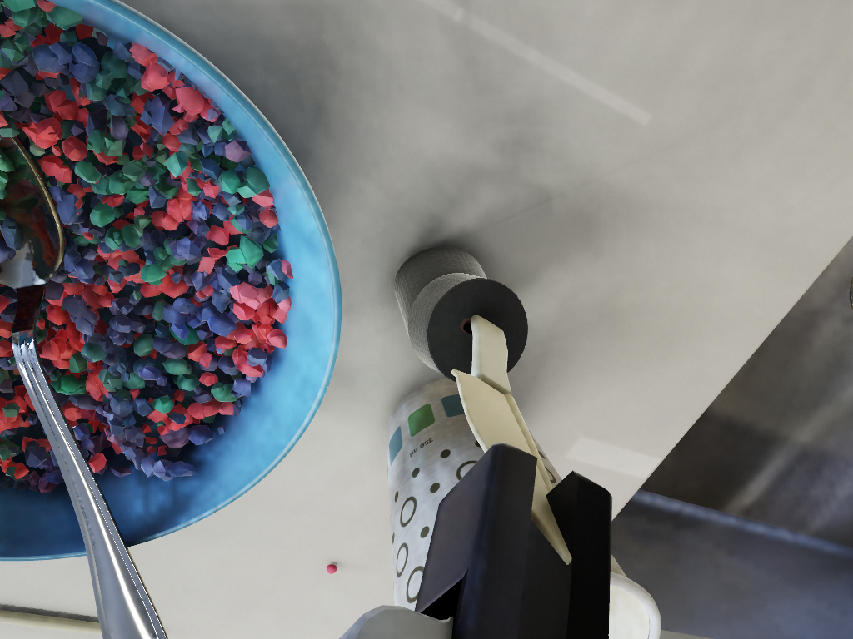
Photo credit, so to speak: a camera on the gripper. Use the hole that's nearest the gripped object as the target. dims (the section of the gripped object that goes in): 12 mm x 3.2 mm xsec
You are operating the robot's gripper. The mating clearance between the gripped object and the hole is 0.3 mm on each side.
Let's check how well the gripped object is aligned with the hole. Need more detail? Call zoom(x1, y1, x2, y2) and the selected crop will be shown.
zoom(430, 260, 570, 400)
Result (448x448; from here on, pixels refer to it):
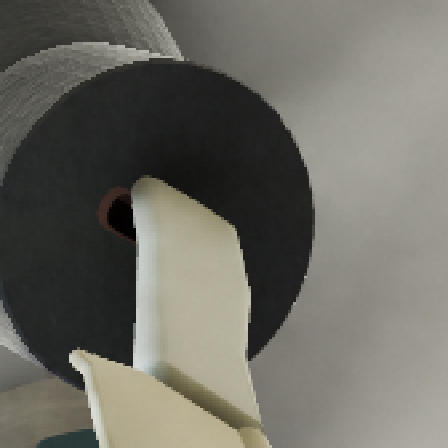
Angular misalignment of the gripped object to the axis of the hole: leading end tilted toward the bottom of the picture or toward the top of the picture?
Up
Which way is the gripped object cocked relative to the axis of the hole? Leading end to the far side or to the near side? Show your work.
Leading end at (182, 209)
50 mm back along its center line: (215, 327)
If it were straight, that would be at (433, 300)
The difference has a component of 172.8 px to the near side
At about 10.69 px/mm, that's 172.8 / 10.69 = 16.2 mm
Its rear end leans asin(16.2 / 50) = 19° that way, so its leading end points to the far side
=> Far side
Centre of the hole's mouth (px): (159, 233)
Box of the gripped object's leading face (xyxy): [139, 178, 226, 240]
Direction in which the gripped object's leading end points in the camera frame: [0.03, -0.18, 0.98]
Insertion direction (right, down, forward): [-0.34, -0.14, 0.93]
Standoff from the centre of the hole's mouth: 1.7 mm
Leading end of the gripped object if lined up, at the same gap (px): (166, 236)
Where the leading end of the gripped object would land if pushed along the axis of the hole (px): (176, 206)
